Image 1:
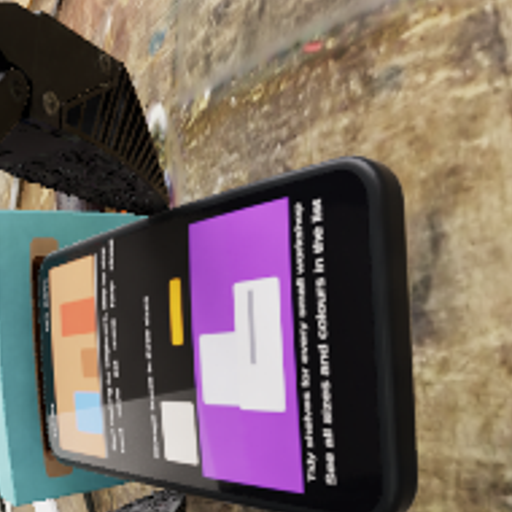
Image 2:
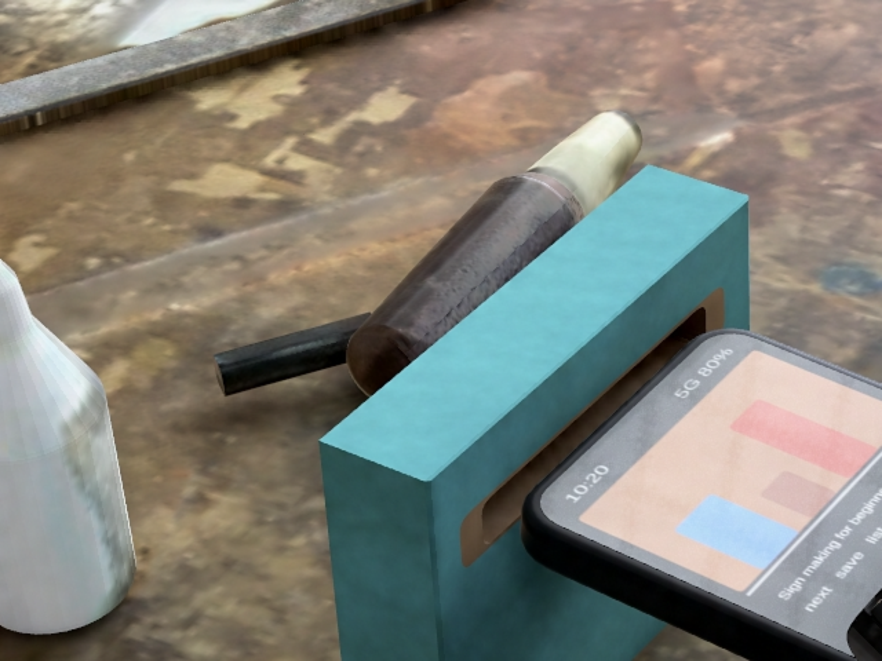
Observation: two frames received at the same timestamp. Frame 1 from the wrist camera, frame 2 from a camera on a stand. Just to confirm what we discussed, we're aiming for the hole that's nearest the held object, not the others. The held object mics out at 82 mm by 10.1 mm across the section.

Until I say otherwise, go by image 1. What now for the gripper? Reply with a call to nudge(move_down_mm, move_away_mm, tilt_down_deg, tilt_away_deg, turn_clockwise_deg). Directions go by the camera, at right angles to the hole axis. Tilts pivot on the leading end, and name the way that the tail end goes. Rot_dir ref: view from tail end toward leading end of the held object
nudge(-0.6, -0.1, 1, -5, -1)
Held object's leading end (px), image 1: [51, 359]
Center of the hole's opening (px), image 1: [48, 357]
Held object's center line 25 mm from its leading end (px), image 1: [77, 357]
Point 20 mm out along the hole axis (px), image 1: [64, 357]
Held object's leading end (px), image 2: [610, 427]
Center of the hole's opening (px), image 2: [598, 421]
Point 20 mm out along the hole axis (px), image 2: [681, 451]
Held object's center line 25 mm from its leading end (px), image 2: [716, 472]
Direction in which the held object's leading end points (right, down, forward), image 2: [-0.82, -0.35, 0.45]
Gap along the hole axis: 3.4 mm
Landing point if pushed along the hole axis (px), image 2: [597, 422]
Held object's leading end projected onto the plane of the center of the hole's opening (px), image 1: [48, 359]
